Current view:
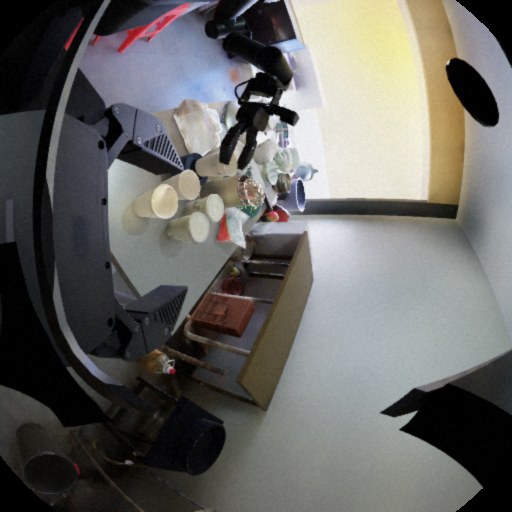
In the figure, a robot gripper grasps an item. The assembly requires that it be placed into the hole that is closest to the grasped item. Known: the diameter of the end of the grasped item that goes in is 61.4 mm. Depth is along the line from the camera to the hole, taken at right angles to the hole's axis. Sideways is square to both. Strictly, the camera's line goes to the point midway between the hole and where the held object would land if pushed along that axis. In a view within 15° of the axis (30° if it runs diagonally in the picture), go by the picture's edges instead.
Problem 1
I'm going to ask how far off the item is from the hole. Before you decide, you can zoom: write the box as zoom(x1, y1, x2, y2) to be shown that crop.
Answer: zoom(160, 100, 260, 200)
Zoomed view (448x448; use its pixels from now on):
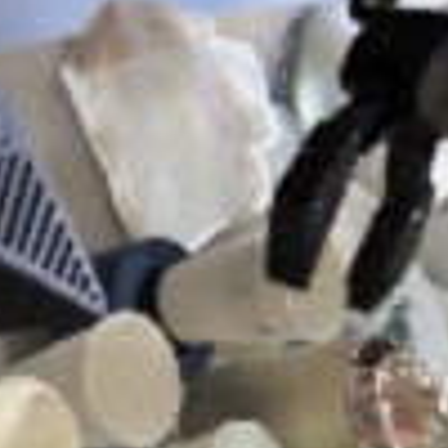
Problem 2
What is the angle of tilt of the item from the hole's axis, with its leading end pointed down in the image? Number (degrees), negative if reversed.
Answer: -1
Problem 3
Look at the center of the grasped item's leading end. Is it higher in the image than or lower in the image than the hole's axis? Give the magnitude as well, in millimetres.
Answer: Hard to tell from this view: probably between 11 mm higher and 2 mm lower. A closer look or another angle would help.
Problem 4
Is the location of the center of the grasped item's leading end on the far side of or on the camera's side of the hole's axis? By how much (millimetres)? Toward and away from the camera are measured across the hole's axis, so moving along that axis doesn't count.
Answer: Hard to tell from this view: probably between 3 mm to the camera's side and 16 mm to the far side. A closer look or another angle would help.
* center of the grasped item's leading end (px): (182, 303)
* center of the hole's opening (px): (168, 311)
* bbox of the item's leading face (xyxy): [157, 265, 205, 342]
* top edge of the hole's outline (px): (158, 265)
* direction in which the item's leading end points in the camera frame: [-0.92, -0.03, 0.39]
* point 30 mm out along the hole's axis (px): (203, 302)
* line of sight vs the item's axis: 55°
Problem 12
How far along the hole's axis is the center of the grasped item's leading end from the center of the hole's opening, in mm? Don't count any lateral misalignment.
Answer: Hard to tell from this far: roughly 0 to 18 mm. A closer look would help.
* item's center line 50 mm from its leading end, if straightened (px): (243, 289)
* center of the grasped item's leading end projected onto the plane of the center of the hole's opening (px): (172, 306)
